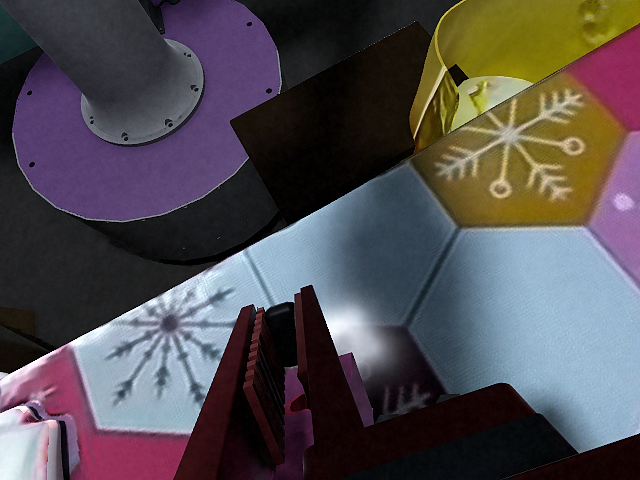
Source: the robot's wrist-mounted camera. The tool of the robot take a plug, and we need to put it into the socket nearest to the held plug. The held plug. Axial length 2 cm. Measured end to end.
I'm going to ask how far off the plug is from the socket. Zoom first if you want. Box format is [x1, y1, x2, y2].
[210, 240, 430, 460]
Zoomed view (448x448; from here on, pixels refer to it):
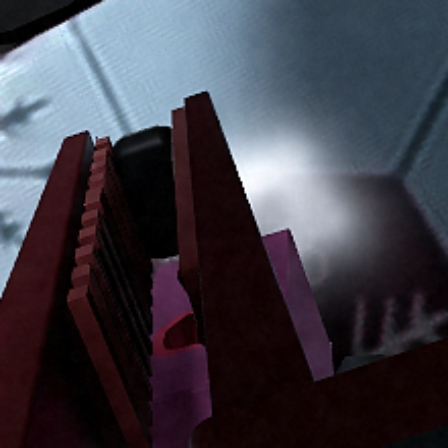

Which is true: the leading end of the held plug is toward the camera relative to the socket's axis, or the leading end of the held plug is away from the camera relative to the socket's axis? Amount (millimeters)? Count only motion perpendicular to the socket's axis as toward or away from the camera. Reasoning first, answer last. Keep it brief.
Leading end at [182, 250], socket at [207, 324]
Gap along the axis ≈ 13.9 mm
Pushed straight in, it lands at [212, 335]
Its miss has a component of 12.2 px toward the camera
Scale that way ≈ 2.87 px/mm
Offset = 12.2 / 2.87 = 4.3 mm
Answer: toward, 4.3 mm

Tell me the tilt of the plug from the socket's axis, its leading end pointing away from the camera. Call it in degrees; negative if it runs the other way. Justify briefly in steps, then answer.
If it were straight, the plug would be seen about 71° from end-on
It's seen about 64° from end-on
Its back end leans 71 - 64 = 7° toward the camera, so its leading end points away from the camera
Answer: 7

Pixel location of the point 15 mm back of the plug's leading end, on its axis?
[149, 161]

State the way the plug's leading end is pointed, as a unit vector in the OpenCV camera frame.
[0.31, 0.93, 0.20]

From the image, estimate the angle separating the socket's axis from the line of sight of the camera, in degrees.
66 degrees

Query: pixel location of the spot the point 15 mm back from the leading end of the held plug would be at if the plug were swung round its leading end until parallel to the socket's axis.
[149, 158]
